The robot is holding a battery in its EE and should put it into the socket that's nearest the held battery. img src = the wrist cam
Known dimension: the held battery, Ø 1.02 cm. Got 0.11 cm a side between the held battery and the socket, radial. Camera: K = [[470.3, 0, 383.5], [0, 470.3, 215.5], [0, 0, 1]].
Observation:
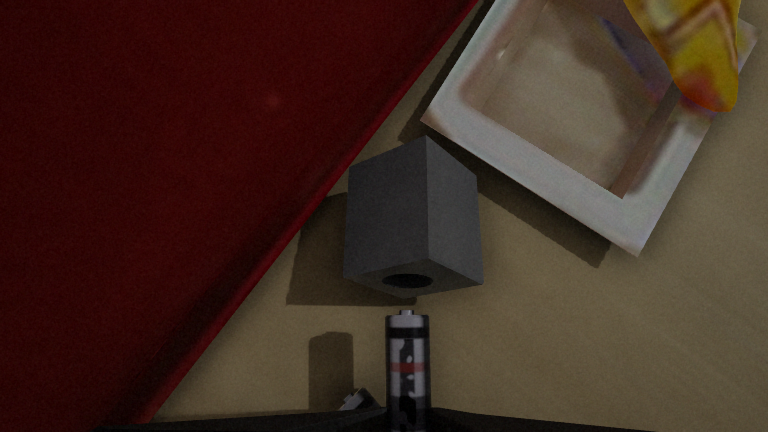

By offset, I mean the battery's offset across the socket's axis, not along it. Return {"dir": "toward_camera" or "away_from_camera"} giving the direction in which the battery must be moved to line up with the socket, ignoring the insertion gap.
{"dir": "away_from_camera"}
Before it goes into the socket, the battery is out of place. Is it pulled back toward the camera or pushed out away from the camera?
Pulled back
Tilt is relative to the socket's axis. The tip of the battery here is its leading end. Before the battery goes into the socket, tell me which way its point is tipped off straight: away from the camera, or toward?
Toward
